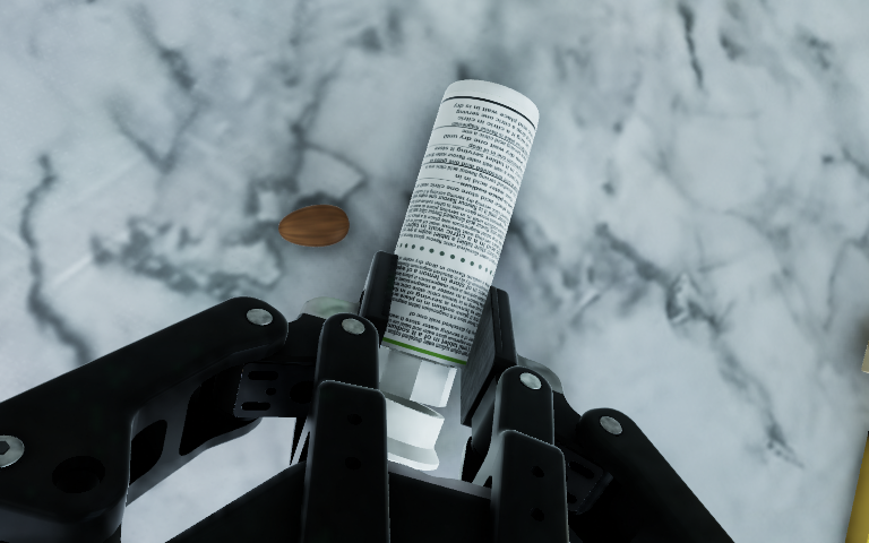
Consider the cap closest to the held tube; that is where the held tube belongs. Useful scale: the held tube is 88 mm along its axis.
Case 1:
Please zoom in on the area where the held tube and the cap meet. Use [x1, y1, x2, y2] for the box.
[280, 140, 680, 540]
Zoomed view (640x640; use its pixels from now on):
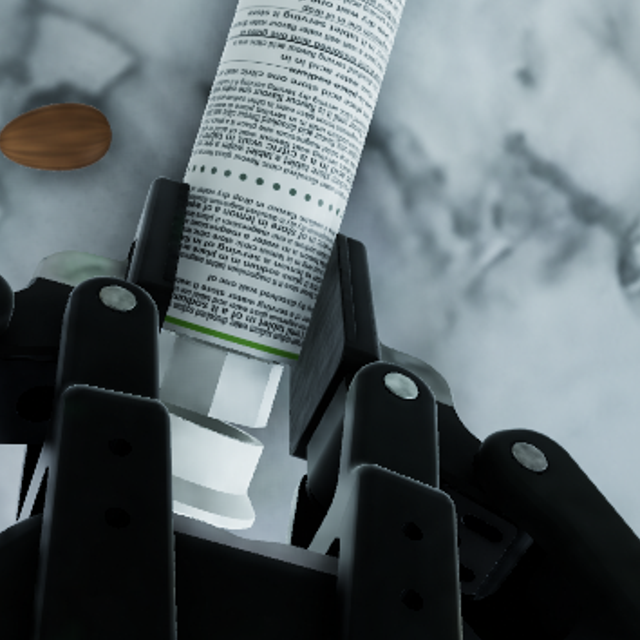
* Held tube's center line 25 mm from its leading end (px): (242, 269)
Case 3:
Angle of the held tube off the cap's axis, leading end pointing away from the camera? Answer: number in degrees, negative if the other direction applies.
1
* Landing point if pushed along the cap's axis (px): (197, 416)
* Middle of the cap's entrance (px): (187, 412)
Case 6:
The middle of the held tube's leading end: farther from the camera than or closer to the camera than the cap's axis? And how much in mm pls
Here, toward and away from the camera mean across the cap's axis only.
Hard to tell from this view: somewhere between 9 mm closer and 5 mm farther. A closer look or another angle would help.
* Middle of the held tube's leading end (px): (200, 407)
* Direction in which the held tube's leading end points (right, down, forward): [-0.29, 0.95, -0.11]
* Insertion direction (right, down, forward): [-0.39, 0.91, -0.12]
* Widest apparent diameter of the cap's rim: 144 px
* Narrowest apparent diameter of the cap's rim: 14 px
